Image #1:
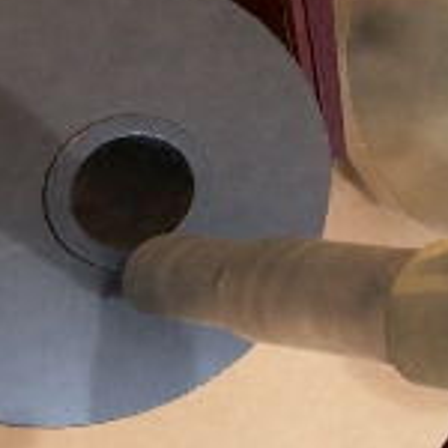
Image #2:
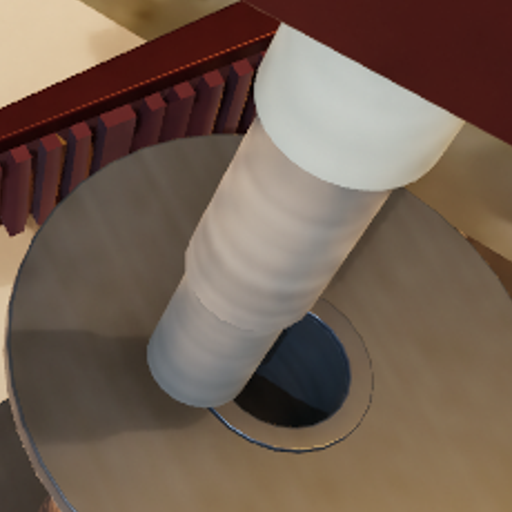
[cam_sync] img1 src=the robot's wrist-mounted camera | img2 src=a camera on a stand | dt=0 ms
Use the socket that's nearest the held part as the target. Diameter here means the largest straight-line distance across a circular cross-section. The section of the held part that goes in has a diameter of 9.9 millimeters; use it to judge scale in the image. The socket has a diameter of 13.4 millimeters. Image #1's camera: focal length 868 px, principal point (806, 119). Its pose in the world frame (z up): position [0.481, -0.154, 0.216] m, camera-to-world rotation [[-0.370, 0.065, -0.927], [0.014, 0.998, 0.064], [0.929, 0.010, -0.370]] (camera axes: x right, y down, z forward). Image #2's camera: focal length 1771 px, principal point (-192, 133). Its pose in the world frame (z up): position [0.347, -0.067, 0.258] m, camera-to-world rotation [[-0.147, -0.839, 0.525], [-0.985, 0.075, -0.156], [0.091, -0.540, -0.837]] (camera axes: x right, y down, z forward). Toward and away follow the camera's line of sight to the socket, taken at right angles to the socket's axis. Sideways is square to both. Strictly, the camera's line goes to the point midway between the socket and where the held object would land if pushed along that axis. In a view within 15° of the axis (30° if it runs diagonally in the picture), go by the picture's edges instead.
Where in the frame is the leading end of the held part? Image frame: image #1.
(162, 273)
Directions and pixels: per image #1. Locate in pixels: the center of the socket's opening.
(136, 191)
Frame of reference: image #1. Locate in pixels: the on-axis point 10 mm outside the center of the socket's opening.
(191, 194)
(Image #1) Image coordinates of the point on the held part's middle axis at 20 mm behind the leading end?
(275, 288)
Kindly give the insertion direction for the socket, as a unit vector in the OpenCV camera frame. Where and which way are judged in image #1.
[-0.93, -0.01, 0.37]
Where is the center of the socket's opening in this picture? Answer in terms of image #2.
(281, 362)
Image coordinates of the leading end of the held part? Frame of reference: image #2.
(194, 365)
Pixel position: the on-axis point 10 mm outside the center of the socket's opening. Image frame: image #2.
(314, 317)
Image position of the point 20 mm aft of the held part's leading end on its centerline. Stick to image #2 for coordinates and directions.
(254, 265)
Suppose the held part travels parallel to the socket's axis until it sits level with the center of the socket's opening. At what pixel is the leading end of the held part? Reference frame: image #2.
(186, 377)
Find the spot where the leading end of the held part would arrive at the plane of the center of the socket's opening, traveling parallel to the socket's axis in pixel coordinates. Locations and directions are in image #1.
(146, 272)
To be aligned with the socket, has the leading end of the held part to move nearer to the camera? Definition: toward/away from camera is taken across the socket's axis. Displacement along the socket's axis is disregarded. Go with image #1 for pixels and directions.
yes
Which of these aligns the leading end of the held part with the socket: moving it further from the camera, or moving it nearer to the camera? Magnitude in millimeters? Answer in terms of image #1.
3 mm nearer
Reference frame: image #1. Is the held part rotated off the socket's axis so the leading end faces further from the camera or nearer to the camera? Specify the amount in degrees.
1 degree further
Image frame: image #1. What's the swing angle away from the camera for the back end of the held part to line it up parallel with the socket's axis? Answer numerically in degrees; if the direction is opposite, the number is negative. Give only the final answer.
1
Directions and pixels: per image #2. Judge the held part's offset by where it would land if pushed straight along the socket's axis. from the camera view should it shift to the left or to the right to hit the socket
to the right
